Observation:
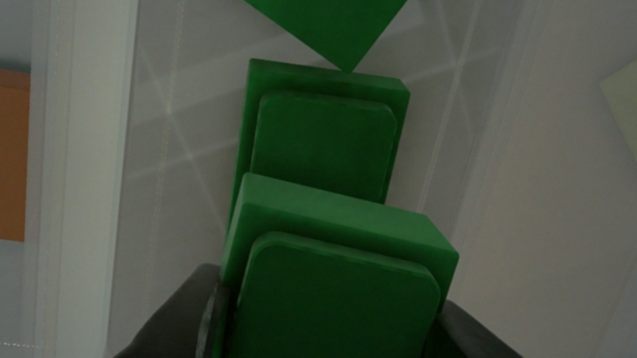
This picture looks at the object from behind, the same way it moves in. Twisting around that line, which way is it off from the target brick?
Clockwise.
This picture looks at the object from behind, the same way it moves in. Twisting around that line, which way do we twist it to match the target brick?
Counterclockwise.
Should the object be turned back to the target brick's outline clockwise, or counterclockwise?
counterclockwise
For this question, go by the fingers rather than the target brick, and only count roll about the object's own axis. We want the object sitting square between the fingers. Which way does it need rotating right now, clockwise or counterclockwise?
It needs rotating counterclockwise, by 6°.
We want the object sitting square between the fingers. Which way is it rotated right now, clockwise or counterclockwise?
Right now it's rotated clockwise, by 6°.
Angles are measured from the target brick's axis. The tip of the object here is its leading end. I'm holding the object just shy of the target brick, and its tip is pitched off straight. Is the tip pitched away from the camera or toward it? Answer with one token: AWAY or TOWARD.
AWAY
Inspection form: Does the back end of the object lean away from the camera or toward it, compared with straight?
The back end leans 11° toward the camera.
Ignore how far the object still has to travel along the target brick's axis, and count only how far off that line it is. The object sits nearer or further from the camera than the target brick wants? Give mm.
Nearer, 5.2 mm.
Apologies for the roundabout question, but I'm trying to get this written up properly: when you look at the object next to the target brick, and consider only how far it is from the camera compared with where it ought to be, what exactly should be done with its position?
Move it farther from the camera
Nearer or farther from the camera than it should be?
nearer
